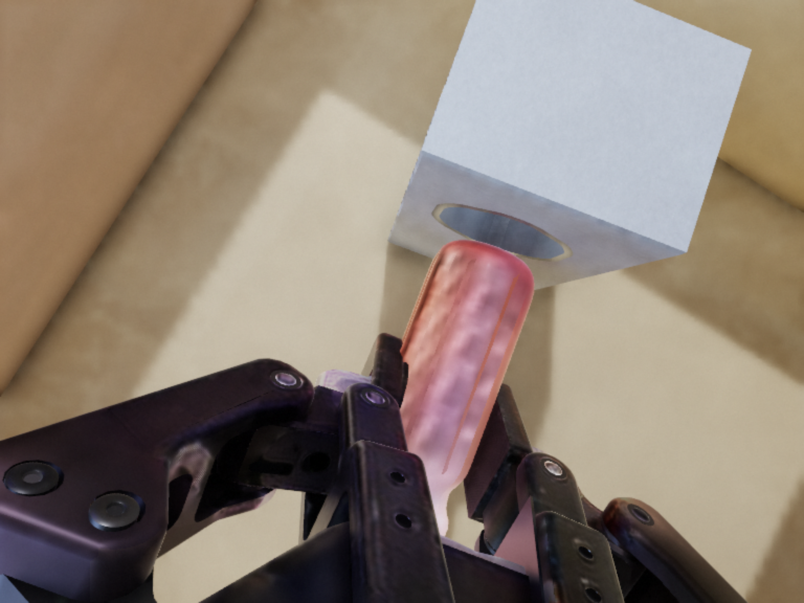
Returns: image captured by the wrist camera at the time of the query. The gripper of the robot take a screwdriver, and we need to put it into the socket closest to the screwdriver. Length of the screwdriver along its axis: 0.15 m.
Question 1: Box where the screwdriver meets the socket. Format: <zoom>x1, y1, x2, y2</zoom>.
<zoom>320, 170, 700, 550</zoom>
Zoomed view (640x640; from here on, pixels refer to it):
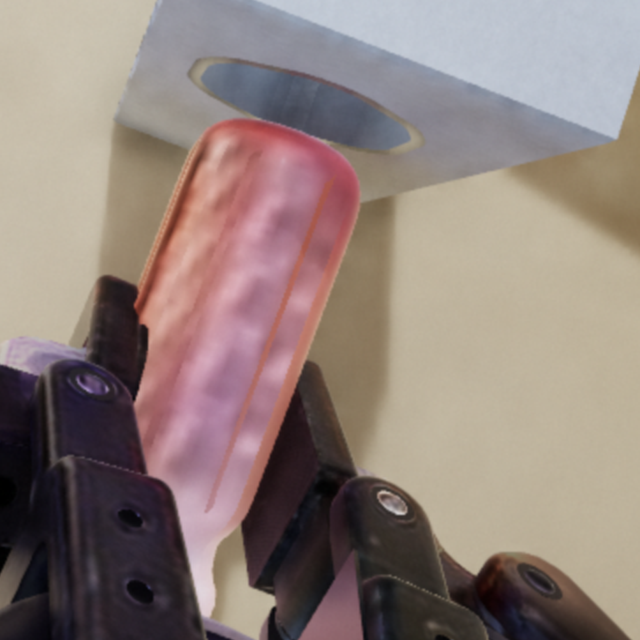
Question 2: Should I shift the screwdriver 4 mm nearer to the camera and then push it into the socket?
Yes. It's already straight, so go ahead.
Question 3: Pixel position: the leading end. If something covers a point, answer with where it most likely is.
(290, 133)
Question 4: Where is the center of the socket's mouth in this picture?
(302, 108)
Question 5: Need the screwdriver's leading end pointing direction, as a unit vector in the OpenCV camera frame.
[0.36, -0.93, 0.07]
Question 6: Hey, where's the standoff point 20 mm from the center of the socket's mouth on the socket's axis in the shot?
(260, 228)
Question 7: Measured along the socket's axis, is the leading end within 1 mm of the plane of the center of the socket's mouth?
No
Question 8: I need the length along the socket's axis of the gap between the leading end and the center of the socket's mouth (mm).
3 mm
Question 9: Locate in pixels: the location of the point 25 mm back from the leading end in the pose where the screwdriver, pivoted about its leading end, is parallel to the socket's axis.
(239, 280)
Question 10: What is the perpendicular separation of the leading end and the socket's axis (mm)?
4 mm
